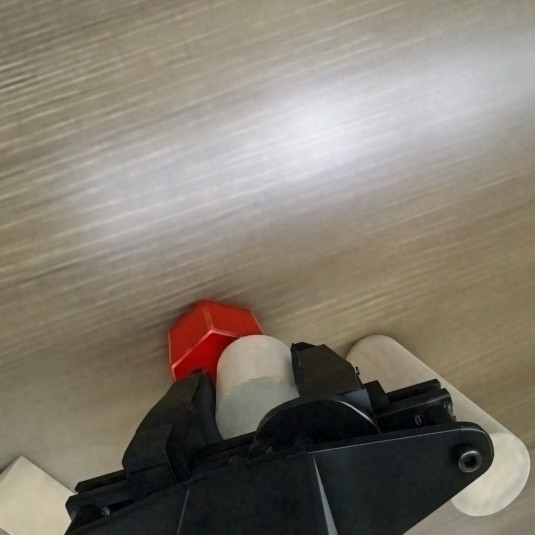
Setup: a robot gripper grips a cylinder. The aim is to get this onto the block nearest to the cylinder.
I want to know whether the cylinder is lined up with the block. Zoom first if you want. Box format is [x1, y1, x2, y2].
[130, 215, 450, 535]
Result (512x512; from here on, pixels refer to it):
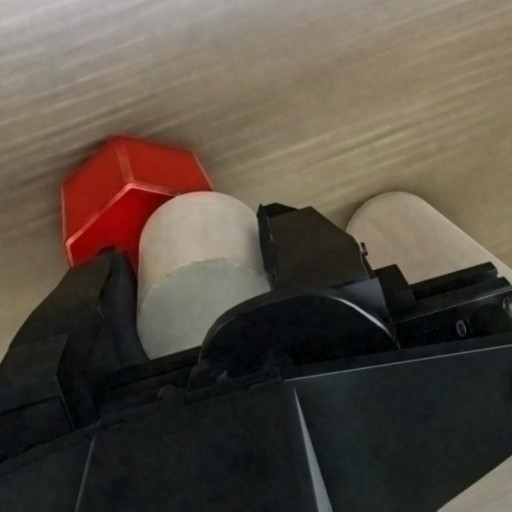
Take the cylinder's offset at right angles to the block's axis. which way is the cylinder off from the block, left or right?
right
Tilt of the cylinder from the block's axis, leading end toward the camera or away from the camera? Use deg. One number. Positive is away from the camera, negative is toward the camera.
-5
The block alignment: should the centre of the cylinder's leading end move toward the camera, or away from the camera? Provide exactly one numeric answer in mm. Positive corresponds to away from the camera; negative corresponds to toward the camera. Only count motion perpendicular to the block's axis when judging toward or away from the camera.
2.3
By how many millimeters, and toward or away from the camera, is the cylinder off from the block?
2.3 mm toward the camera.
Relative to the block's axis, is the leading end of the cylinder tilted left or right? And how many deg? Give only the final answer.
right, 9°
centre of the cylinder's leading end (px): (203, 246)
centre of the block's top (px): (152, 263)
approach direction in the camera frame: [-0.19, -0.22, 0.96]
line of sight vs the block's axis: 26°
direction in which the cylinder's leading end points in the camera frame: [-0.07, -0.33, 0.94]
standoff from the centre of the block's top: 5.2 mm
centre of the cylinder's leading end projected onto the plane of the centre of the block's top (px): (199, 237)
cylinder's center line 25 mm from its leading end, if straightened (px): (224, 298)
